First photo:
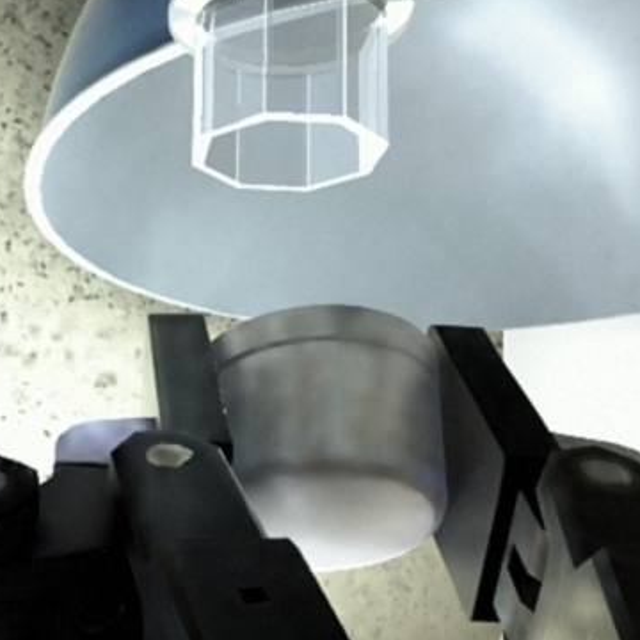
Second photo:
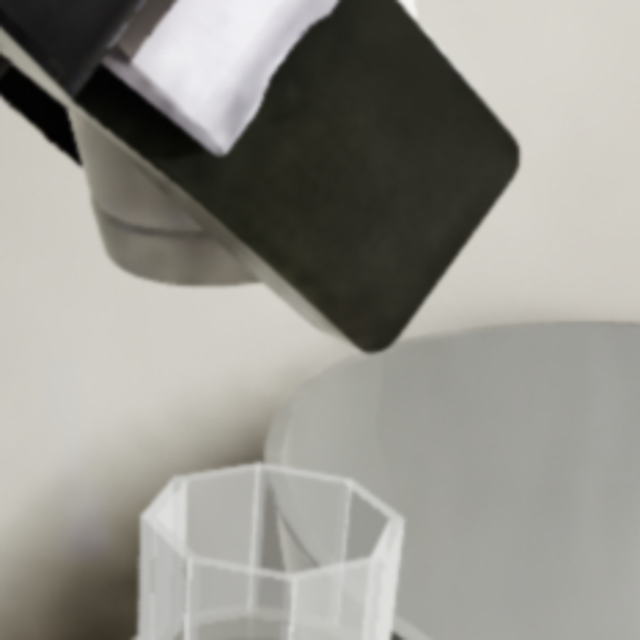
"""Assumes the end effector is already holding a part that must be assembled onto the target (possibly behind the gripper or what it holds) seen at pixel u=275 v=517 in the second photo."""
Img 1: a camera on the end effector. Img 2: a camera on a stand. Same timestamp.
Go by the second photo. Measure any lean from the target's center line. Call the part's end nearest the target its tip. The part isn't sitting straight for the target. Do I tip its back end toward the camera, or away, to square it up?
Away

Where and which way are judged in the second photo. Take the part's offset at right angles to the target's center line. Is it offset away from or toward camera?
Away

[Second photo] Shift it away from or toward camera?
Toward

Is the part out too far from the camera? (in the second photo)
Yes

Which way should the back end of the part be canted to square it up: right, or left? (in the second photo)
It should be canted right.

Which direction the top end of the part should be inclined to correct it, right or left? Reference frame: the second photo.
It should be inclined to the right.

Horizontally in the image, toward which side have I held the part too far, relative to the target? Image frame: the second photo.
The left.
